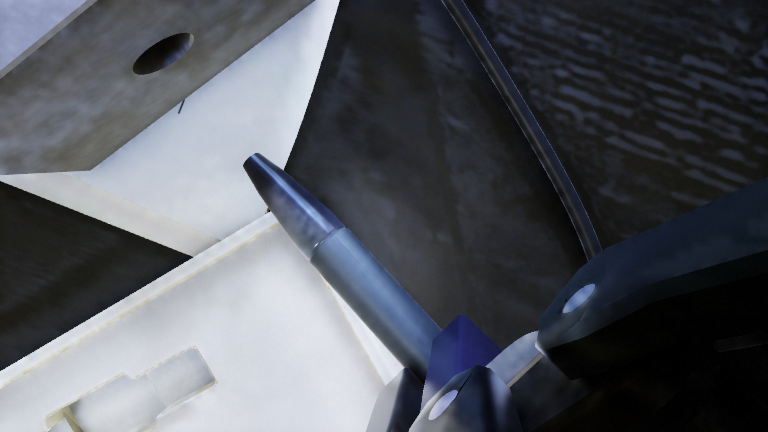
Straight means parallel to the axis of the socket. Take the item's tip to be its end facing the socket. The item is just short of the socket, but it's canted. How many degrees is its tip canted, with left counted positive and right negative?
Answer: +7°

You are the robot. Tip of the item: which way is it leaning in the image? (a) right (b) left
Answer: b

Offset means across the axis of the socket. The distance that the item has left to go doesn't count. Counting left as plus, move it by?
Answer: 2.3 mm

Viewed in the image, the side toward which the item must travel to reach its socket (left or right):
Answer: Left

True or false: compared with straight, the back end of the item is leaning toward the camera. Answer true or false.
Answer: true

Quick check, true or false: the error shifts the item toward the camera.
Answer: False

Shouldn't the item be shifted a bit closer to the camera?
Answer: Yes

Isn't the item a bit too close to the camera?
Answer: No
